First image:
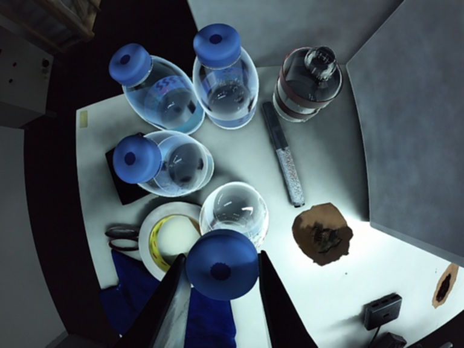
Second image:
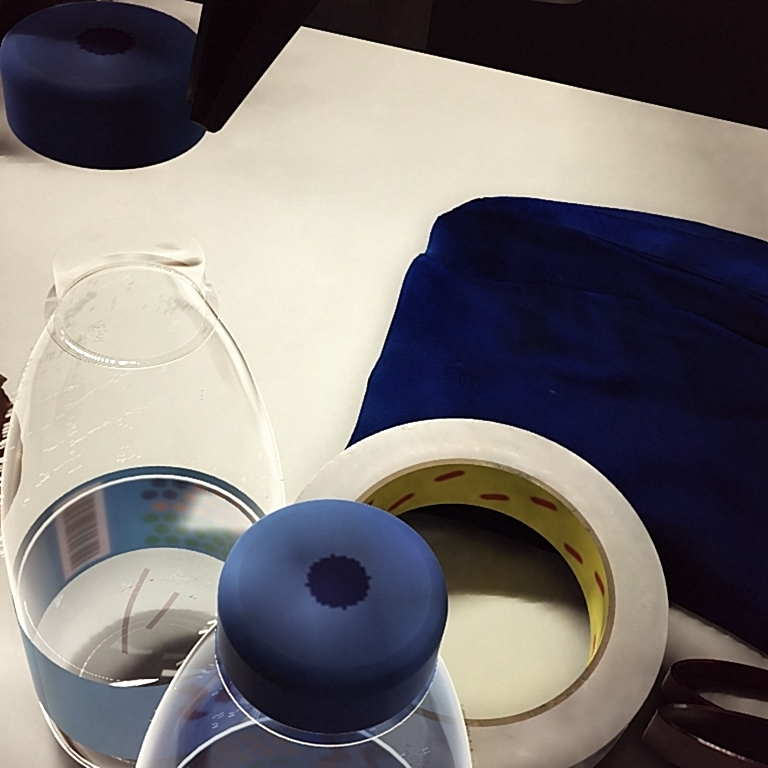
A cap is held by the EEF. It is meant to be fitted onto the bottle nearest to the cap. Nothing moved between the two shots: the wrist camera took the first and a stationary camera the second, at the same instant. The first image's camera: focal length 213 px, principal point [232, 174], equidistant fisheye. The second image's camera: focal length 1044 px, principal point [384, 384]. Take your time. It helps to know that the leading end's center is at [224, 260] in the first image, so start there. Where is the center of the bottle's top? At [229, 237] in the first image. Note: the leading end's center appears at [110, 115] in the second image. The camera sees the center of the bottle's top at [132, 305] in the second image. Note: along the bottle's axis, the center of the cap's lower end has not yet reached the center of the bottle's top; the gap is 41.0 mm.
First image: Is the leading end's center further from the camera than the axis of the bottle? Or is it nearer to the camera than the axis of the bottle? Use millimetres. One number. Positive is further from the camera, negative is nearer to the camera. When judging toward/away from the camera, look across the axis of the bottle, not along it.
-1.7
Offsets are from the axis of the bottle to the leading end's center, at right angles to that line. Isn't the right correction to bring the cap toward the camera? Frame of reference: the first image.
No
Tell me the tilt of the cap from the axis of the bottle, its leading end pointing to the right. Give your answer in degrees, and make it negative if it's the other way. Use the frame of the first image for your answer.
1
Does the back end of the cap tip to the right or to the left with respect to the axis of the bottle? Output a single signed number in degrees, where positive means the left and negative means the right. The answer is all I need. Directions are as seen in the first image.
1
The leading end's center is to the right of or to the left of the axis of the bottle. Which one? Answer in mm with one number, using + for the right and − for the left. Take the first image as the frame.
0.4
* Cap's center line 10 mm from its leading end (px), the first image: [221, 269]
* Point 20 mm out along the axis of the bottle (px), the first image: [226, 248]
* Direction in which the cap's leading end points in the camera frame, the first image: [0.08, 0.00, 1.00]
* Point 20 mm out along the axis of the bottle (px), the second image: [127, 218]
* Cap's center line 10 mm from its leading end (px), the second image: [107, 58]
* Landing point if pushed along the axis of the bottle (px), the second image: [124, 308]
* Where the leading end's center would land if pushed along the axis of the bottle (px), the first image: [230, 235]
